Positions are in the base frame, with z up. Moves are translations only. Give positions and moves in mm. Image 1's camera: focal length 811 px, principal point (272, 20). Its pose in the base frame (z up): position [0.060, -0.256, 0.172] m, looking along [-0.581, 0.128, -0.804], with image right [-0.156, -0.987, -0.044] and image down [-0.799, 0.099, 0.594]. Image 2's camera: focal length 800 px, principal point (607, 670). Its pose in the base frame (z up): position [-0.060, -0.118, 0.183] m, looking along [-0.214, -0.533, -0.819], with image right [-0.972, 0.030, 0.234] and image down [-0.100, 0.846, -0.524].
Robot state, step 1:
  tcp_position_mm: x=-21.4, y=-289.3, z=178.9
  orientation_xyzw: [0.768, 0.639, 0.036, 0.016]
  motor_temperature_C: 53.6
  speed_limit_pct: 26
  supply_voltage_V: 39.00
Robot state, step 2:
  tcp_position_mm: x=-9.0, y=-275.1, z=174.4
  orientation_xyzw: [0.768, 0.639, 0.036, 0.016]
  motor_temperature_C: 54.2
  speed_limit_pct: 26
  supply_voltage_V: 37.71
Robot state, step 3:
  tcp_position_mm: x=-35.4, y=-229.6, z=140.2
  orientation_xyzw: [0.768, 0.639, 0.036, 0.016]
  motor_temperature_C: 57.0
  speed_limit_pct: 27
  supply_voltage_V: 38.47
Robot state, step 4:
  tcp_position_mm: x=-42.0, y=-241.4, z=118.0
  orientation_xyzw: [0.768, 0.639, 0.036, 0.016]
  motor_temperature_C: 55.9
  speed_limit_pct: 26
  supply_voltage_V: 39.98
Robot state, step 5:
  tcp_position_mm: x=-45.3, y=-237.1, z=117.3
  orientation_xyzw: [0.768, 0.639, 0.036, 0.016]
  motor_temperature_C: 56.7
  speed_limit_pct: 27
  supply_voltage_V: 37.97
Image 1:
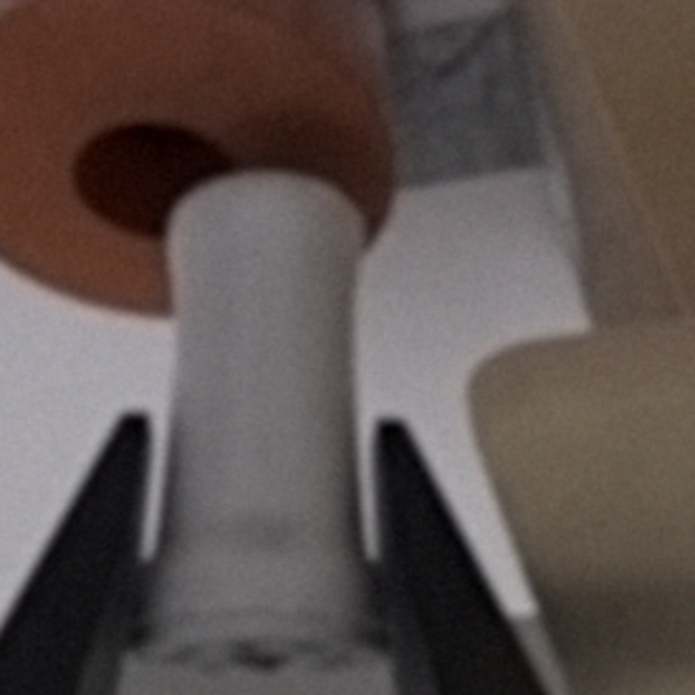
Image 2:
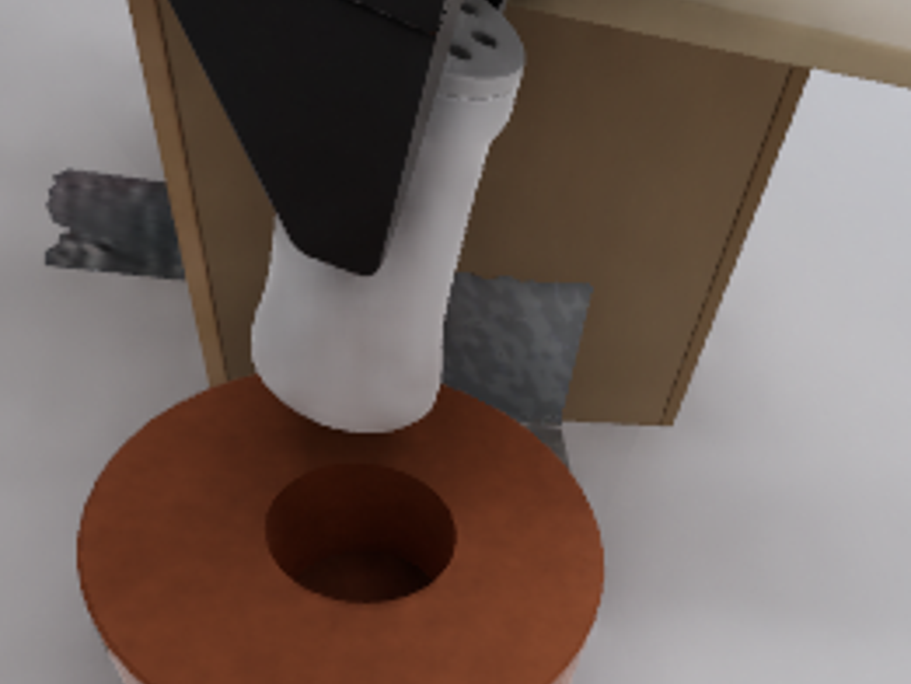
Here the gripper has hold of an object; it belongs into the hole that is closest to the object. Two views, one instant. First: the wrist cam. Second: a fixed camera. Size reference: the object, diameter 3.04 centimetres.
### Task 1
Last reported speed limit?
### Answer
27%

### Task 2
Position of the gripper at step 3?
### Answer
x=-35.4, y=-229.6, z=140.2

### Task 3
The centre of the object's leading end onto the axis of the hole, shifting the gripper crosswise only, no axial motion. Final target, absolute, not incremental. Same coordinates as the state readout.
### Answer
x=-50.5, y=-215.5, z=117.3
